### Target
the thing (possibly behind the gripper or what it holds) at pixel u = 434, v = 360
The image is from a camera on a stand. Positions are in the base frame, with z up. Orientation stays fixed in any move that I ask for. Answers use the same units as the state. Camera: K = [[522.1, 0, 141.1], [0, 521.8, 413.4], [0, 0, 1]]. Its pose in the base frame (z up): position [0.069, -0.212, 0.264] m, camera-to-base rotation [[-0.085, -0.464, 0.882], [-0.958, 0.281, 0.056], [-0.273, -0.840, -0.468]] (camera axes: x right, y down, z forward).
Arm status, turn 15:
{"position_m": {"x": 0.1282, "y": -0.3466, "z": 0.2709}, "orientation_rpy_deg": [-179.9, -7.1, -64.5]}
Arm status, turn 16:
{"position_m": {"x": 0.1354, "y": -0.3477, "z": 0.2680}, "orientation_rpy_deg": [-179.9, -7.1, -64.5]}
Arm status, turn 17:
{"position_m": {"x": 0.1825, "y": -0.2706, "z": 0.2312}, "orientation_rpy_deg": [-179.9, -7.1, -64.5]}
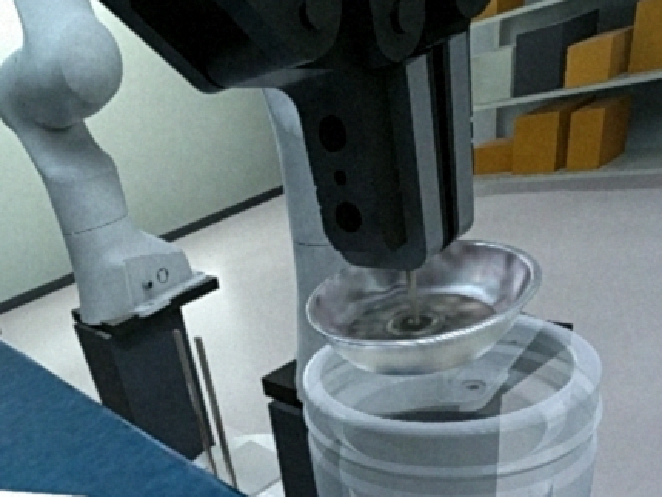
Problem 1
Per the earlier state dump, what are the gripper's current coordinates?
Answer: {"x": 0.1825, "y": -0.2706, "z": 0.2312}
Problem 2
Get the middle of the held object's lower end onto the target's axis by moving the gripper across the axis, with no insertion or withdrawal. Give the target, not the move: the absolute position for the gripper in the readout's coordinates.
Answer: {"x": 0.1797, "y": -0.2731, "z": 0.2312}
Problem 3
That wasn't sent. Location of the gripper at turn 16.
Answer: {"x": 0.1354, "y": -0.3477, "z": 0.2680}
